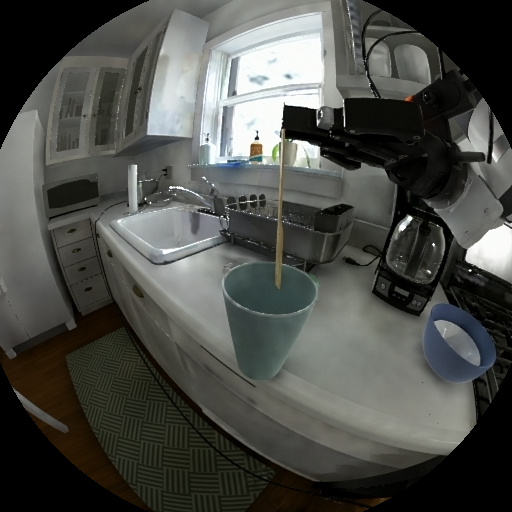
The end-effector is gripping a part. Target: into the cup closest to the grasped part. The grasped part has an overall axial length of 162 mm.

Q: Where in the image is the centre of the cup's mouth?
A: [270, 283]

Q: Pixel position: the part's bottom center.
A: [277, 283]

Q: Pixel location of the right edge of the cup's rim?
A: [316, 288]

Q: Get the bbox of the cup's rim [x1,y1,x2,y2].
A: [224, 262, 316, 313]

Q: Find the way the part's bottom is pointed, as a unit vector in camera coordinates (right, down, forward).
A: [-0.04, 0.98, 0.20]

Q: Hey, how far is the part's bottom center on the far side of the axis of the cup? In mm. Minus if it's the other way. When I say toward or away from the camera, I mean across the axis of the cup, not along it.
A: -7.3

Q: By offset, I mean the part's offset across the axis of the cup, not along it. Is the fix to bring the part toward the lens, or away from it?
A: Away from the lens, 7.3 mm.

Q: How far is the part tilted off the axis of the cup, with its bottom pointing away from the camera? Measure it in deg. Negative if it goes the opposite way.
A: -13

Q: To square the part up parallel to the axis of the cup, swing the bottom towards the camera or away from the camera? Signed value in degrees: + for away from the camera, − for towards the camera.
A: 13

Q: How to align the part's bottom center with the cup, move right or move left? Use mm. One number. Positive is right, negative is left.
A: -5.5

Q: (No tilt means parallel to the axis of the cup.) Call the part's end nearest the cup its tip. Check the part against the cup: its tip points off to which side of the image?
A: Right
